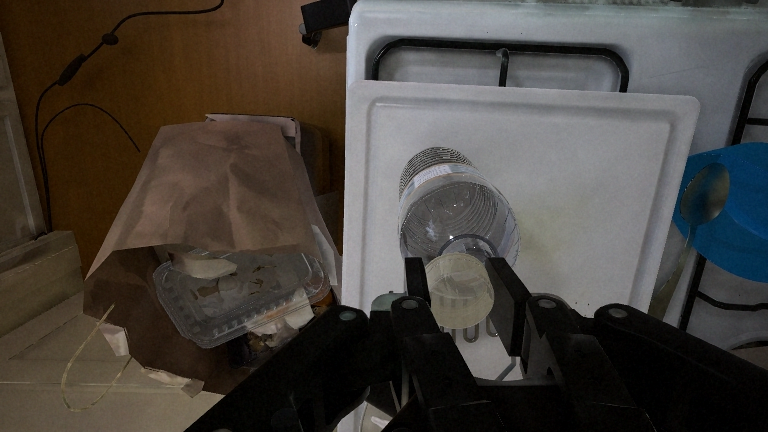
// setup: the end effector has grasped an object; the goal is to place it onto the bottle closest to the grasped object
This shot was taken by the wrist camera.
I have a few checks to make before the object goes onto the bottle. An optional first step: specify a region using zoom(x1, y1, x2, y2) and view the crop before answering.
zoom(390, 200, 550, 360)
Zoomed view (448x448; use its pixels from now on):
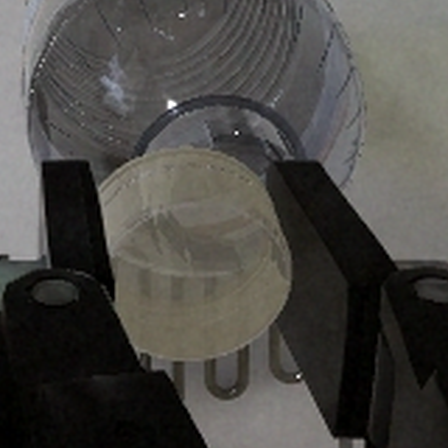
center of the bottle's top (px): x=228, y=208
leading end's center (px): x=178, y=230
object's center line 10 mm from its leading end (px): x=190, y=271
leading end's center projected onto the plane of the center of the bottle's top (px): x=172, y=208
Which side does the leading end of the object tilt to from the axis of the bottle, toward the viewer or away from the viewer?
toward
